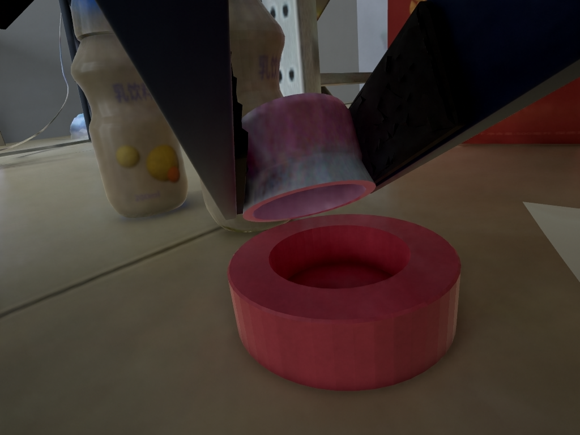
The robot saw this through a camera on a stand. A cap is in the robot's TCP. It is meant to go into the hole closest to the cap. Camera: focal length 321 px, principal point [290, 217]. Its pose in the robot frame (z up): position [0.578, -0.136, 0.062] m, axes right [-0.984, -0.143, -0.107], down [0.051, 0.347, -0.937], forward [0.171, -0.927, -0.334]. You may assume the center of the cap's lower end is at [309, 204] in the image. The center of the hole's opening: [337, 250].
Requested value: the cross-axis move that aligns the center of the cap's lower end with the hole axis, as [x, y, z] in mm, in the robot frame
[-7.2, -0.2, 0.0]
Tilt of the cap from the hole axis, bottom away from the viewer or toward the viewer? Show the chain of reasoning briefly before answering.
If it were straight, the cap would be seen about 73° from end-on
It's seen about 102° from end-on
Its upper end leans 102 - 73 = 29° away from the viewer, so its bottom points toward the viewer
Answer: toward
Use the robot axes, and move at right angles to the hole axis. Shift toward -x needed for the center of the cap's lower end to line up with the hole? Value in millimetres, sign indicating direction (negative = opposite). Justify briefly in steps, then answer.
Move to the right ≈ 7.2 mm, along [-1.00, -0.08, 0.00]
Move away from the viewer ≈ -0.4 mm, along [0.08, -1.00, 0.00]
x: 7.2 × -1.0 + -0.4 × 0.08 = -7.2 mm
Answer: +7.2
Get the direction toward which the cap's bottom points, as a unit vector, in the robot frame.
[-0.19, 0.47, -0.86]
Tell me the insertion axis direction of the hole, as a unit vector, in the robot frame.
[0.00, 0.00, -1.00]
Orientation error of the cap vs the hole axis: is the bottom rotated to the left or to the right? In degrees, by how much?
right, 9°
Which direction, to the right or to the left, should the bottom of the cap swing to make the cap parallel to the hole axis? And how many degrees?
left, 9°
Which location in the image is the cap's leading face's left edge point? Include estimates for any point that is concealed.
[244, 219]
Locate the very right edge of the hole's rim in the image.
[408, 246]
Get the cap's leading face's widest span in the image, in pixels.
136 px
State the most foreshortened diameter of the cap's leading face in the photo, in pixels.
29 px
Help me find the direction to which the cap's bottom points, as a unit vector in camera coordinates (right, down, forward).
[0.21, 0.96, -0.18]
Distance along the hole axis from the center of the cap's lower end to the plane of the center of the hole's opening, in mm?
15.4 mm
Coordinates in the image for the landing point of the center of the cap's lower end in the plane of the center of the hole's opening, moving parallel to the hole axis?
[313, 251]
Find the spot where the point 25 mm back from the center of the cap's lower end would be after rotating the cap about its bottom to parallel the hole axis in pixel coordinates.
[300, 114]
